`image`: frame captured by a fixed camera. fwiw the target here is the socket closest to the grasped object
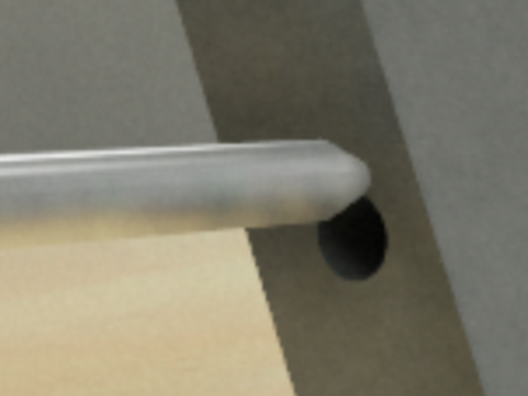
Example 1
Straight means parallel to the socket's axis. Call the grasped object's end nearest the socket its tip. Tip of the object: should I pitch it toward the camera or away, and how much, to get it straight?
Away, 5°
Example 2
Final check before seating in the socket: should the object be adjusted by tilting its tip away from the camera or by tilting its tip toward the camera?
It should be adjusted by tilting its tip 5° away from the camera.
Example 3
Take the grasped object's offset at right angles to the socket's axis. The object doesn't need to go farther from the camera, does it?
Yes, it does.
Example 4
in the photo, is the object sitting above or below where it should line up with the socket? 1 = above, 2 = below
1
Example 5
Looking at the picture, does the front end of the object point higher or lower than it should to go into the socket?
lower
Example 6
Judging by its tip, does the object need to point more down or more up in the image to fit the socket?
up
